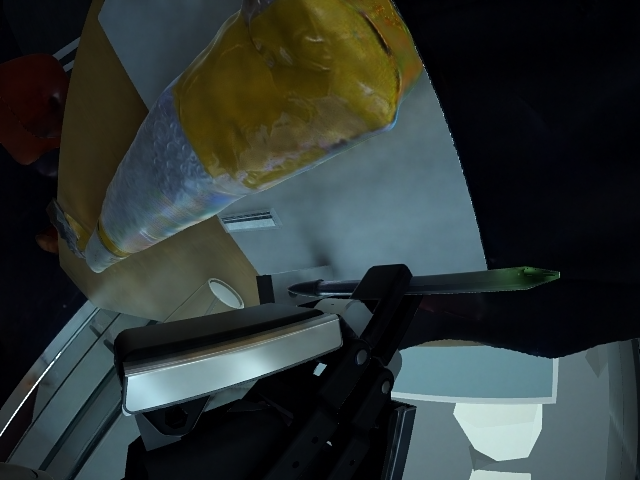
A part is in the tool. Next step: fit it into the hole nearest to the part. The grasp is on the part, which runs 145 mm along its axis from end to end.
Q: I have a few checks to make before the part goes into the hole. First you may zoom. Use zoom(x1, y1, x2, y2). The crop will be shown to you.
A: zoom(250, 230, 350, 330)
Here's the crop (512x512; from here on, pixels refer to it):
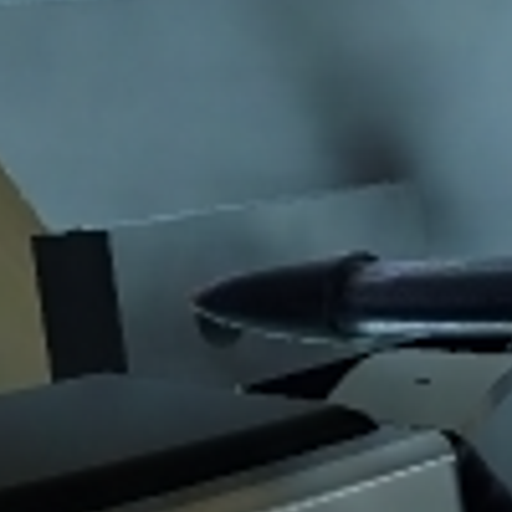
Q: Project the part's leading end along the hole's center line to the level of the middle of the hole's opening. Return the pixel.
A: (174, 301)
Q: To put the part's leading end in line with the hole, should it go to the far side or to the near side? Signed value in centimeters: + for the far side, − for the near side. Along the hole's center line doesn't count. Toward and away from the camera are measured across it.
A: 0.8
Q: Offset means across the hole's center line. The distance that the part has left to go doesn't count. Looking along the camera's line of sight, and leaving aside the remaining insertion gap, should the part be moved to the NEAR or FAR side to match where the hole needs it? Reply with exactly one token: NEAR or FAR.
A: FAR
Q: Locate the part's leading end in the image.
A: (195, 300)
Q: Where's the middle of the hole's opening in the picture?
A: (221, 315)
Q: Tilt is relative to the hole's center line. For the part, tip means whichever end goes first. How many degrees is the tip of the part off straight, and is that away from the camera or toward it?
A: 7.2°, away from the camera
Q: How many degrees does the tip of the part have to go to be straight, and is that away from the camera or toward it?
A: 7.2°, toward the camera
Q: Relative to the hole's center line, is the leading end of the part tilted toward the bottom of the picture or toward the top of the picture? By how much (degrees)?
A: 1.2° up
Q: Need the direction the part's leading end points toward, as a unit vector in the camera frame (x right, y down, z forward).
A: [-0.66, 0.14, 0.74]
